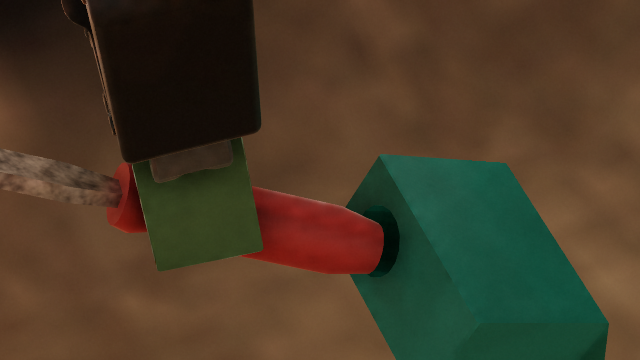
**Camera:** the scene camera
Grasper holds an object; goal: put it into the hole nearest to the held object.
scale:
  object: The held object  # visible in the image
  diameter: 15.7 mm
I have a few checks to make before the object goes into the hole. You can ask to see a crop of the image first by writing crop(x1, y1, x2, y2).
crop(270, 140, 470, 340)
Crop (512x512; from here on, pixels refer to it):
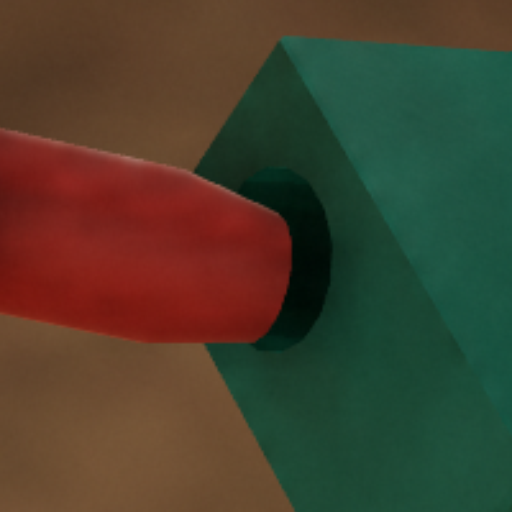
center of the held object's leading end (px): [260, 277]
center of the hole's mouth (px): [273, 259]
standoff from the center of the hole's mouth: 4 mm
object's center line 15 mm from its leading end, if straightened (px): [125, 272]
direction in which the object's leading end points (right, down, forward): [0.89, 0.20, 0.40]
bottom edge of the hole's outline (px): [270, 353]
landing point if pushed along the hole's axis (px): [297, 278]
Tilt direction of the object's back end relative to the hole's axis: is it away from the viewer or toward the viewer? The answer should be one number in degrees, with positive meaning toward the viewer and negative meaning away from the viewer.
-12
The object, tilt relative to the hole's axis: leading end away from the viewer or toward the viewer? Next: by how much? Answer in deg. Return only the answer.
12° toward
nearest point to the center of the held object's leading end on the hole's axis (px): [236, 258]
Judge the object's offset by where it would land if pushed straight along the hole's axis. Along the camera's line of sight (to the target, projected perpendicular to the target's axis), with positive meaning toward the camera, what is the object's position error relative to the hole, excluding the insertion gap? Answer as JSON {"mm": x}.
{"mm": 4}
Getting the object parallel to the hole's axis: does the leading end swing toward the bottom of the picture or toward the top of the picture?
up
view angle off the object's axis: 65°
